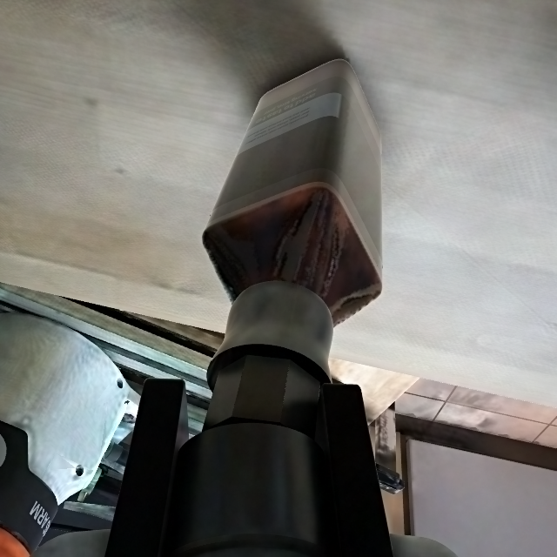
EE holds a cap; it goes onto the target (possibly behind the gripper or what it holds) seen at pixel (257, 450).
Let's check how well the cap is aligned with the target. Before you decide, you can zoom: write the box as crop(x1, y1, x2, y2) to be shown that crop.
crop(120, 297, 380, 557)
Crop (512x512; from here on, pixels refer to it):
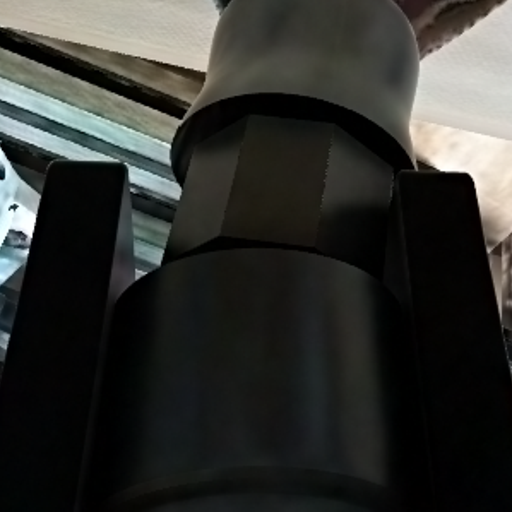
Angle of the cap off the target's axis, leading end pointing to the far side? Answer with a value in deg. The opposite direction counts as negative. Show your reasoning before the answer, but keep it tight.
Leading end at [259, 330]
10 mm back along its center line: [256, 443]
If it were straight, that would be at [236, 441]
The difference has a component of 1.1 px to the near side
At about 5.02 px/mm, that's 1.1 / 5.02 = 0.2 mm
Its back end leans asin(0.2 / 10) = 1° that way, so its leading end points to the far side
=> +1
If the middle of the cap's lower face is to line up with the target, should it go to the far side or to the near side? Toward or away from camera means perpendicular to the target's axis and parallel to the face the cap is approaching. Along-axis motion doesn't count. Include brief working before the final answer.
Leading end at [259, 330], target at [269, 303]
Gap along the axis ≈ 4.1 mm
Pushed straight on, it lands at [267, 290]
Its miss has a component of 12.1 px to the near side
Scale that way ≈ 5.47 px/mm
Offset = 12.1 / 5.47 = 2.2 mm
=> far side
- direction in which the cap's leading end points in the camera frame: [-0.02, -0.66, 0.75]
